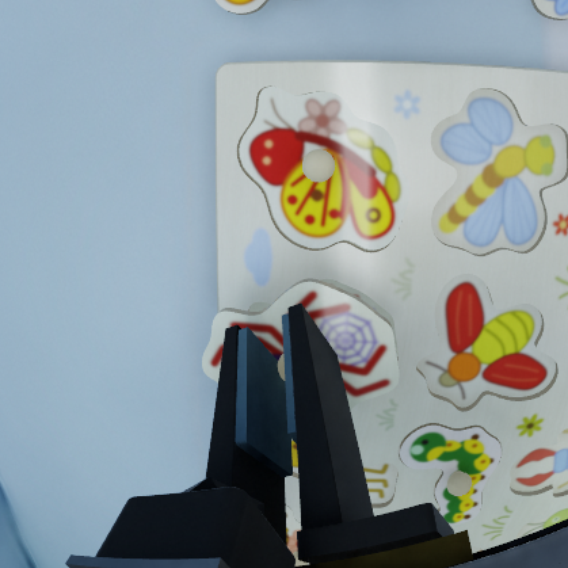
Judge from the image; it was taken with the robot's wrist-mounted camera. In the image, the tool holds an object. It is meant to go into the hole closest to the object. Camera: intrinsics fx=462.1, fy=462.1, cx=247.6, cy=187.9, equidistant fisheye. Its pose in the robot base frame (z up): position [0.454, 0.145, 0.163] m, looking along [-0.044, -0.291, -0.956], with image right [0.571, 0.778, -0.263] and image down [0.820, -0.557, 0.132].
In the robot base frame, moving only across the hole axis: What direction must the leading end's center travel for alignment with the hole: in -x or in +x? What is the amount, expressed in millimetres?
+x, 10.8 mm

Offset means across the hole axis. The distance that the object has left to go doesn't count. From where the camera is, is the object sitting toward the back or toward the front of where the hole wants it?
front

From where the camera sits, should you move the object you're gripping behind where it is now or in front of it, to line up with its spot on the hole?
Behind

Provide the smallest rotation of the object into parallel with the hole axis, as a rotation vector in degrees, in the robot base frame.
[2, 0, 0]

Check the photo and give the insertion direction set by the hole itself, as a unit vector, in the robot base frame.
[0.00, 0.00, -1.00]

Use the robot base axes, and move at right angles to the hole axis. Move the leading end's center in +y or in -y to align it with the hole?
-y

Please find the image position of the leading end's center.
[299, 364]

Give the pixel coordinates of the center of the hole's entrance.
[316, 348]

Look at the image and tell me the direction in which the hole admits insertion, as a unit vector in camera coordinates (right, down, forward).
[0.26, -0.13, 0.96]

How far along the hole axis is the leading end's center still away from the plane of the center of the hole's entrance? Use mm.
35.7 mm

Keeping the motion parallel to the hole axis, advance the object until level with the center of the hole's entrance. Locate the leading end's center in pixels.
[313, 323]
